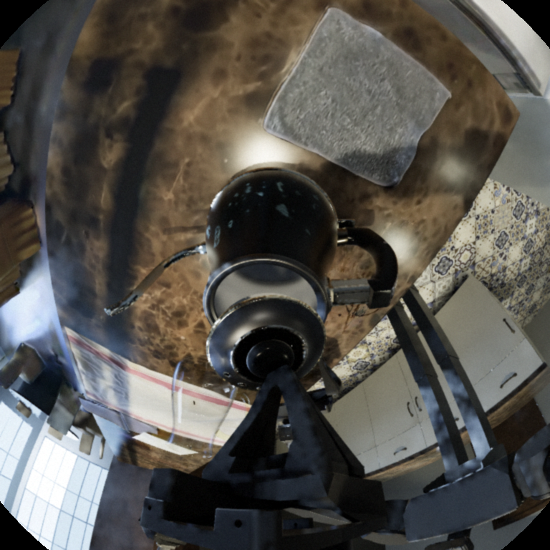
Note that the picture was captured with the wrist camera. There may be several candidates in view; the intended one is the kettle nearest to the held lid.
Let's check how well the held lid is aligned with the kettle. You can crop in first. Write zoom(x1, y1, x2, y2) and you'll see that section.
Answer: zoom(170, 220, 380, 430)
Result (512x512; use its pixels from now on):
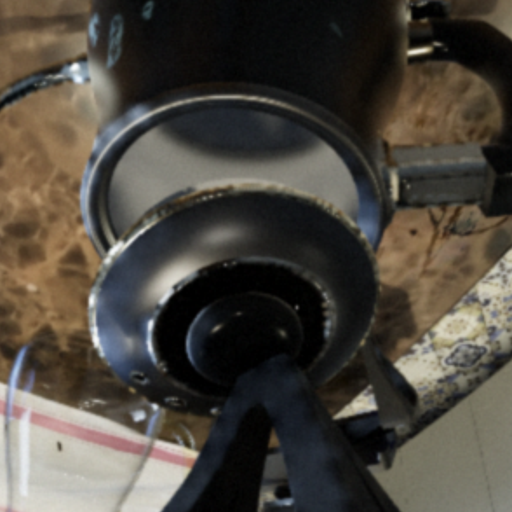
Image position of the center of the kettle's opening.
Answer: (231, 228)
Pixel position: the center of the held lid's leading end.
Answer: (231, 286)
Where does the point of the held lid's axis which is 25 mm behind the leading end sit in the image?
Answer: (245, 344)
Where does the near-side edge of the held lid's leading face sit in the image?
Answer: (234, 176)
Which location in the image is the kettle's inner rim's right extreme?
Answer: (372, 237)
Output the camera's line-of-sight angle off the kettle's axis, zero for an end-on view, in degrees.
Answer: 42 degrees
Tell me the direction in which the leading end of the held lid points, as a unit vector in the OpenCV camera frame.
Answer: [-0.18, -0.38, 0.91]
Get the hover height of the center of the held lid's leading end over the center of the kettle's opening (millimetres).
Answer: 14.4 mm
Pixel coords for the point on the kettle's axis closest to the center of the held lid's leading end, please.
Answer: (229, 263)
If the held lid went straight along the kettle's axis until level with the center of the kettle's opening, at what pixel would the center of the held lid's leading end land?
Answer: (233, 251)
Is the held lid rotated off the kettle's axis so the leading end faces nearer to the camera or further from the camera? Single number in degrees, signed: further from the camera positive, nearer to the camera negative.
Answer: 12
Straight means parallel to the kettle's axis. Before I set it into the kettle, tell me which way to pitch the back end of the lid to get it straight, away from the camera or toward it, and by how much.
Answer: Away from the camera by 12°
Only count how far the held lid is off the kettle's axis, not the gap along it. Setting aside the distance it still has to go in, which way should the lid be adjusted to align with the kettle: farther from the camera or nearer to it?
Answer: Nearer
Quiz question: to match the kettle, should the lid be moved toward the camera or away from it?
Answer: Toward it
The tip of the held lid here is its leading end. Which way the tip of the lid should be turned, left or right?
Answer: It should be turned to the right.
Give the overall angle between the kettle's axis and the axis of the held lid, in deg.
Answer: 16 degrees
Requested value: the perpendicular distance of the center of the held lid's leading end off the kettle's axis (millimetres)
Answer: 9.6 mm
